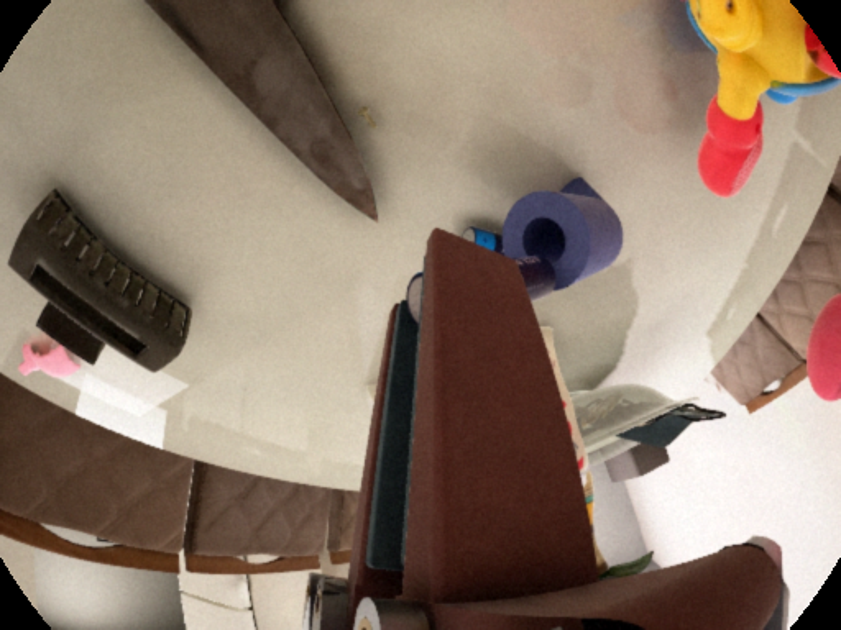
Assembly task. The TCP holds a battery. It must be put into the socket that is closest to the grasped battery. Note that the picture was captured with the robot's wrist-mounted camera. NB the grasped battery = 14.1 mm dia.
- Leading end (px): (537,277)
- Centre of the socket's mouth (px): (543,241)
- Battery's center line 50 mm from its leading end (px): (420,304)
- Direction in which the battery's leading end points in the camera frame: [0.76, -0.20, 0.62]
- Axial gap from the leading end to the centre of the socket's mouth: 7 mm
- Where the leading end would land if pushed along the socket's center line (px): (547,273)
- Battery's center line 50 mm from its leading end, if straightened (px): (427,315)
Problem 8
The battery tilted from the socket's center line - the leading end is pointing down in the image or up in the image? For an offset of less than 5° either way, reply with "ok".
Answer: ok
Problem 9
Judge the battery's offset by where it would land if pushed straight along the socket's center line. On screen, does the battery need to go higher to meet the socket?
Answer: Yes
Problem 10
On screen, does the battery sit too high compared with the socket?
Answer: No
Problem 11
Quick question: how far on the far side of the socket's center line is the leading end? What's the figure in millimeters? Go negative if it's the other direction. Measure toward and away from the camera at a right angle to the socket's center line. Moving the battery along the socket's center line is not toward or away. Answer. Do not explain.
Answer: 2
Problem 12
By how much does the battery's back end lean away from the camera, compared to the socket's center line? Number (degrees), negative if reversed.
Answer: 1.4
